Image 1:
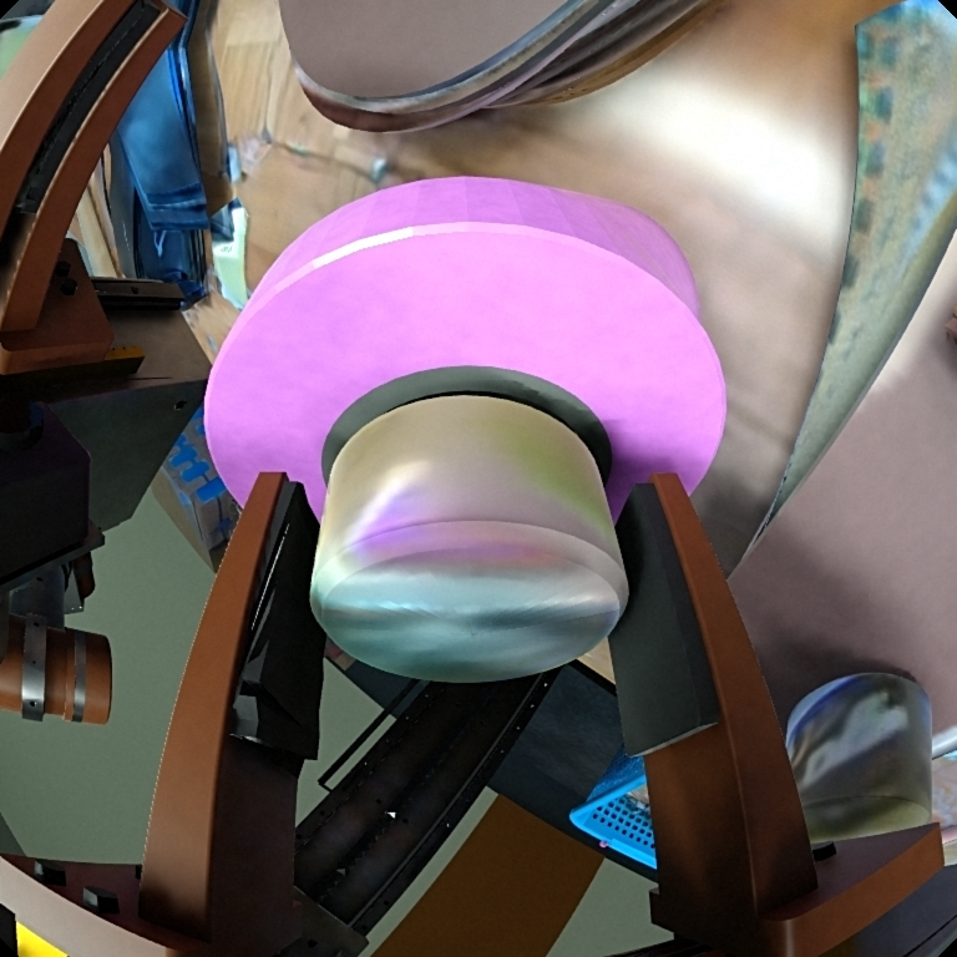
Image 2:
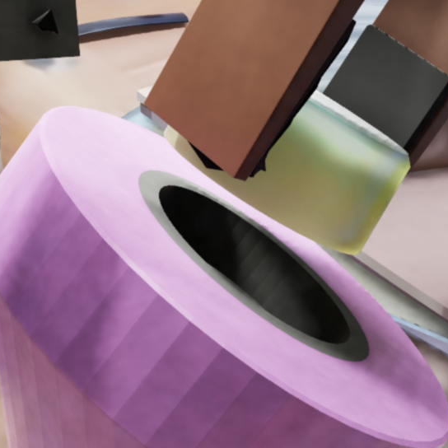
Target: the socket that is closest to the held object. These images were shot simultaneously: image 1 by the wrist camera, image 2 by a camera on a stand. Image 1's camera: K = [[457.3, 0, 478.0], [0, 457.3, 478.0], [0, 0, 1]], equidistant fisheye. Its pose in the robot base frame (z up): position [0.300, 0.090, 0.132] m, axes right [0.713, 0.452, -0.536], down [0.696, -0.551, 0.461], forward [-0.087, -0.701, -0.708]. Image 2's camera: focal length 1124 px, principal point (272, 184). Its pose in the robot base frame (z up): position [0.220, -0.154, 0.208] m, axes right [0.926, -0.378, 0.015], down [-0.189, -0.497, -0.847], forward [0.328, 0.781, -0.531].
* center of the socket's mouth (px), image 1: (468, 484)
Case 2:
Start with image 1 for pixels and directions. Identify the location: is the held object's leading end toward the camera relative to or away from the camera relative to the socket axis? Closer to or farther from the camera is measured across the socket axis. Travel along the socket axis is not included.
toward
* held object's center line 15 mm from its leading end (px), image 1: (468, 588)
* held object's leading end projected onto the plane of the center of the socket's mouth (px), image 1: (464, 456)
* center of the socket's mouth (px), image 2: (255, 261)
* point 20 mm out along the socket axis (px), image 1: (472, 574)
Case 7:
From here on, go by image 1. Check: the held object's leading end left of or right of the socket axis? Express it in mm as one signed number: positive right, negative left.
-0.6
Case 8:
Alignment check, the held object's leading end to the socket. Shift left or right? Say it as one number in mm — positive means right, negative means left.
0.6
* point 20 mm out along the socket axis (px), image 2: (314, 188)
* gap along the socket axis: 12.3 mm
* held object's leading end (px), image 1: (466, 512)
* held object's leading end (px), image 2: (262, 190)
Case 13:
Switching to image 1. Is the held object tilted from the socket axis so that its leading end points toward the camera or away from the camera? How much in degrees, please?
7° away
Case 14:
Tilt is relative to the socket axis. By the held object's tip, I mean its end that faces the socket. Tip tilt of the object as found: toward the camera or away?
As found, the tip is tilted 7° away from the camera.
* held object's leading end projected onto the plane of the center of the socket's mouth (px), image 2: (227, 234)
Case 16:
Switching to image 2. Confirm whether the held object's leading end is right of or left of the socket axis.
left
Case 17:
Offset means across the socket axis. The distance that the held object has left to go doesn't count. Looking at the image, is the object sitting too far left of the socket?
Yes
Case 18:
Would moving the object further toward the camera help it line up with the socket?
Yes
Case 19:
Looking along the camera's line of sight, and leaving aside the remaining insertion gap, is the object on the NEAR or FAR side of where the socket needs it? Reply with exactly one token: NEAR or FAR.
FAR
